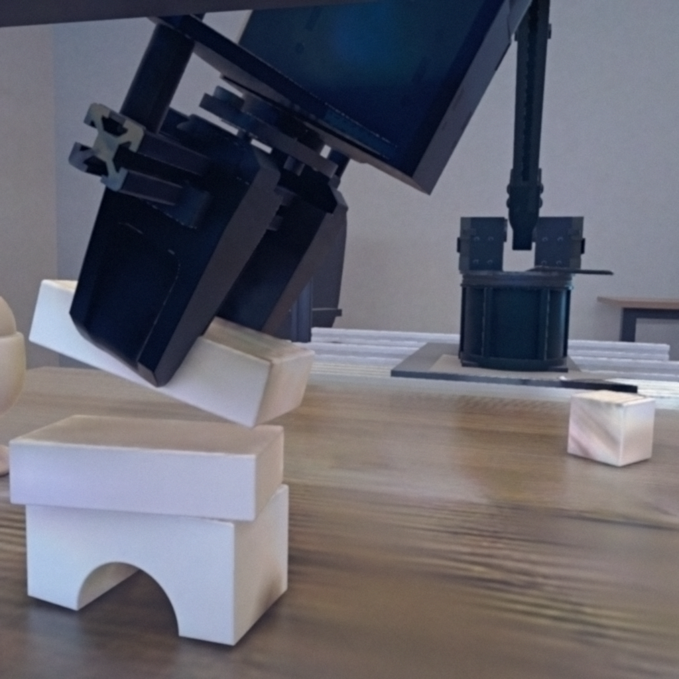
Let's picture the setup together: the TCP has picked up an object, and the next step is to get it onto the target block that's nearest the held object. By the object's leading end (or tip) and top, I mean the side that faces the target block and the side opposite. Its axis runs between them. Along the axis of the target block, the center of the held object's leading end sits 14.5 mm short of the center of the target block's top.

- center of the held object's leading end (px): (168, 375)
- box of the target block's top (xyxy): [5, 413, 285, 455]
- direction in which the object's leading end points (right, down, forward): [-0.28, 0.95, 0.15]
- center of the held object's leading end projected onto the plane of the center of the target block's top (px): (169, 434)

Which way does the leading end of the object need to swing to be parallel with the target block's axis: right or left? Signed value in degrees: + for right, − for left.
13.7

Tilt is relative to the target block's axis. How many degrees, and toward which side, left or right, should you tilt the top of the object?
13.7 degrees, left

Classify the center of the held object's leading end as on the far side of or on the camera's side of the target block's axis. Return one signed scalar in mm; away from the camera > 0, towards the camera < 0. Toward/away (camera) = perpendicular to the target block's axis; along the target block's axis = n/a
-2.9

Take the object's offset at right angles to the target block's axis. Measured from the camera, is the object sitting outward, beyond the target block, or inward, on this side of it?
Inward

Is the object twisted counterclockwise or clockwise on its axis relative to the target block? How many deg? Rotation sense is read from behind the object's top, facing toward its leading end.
clockwise, 9.6 deg

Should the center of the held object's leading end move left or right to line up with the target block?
left

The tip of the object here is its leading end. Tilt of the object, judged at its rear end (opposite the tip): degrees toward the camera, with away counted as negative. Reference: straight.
7.1°

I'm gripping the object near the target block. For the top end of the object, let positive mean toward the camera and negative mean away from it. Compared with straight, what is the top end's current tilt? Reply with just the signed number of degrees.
7.1
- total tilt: 15.4 deg
